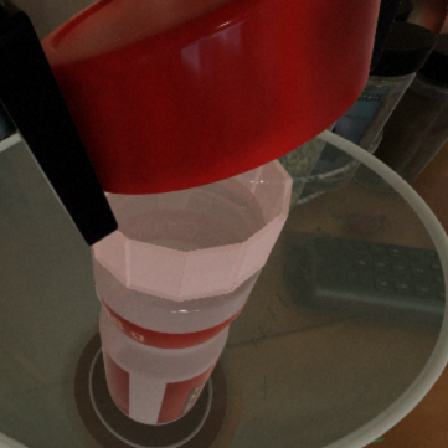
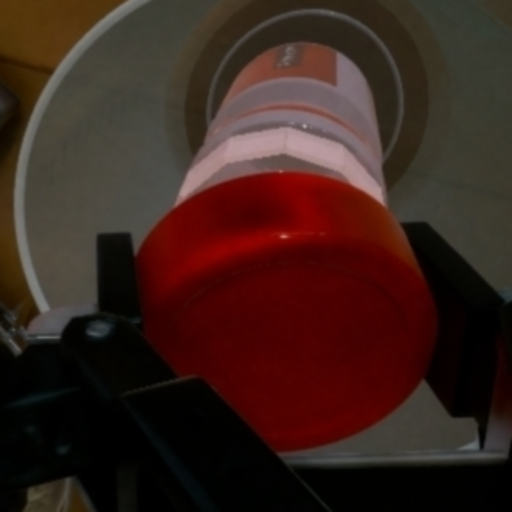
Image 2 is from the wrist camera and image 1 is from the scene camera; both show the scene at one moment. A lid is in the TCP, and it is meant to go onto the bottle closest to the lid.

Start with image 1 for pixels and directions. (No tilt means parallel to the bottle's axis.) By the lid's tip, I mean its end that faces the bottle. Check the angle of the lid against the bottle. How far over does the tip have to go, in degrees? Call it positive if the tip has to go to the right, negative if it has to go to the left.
-18.3°
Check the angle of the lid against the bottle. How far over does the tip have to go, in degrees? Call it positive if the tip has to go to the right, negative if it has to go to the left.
-18.3°
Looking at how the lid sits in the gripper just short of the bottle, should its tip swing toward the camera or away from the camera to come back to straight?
Its tip should swing 2.9° away from the camera.
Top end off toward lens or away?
away
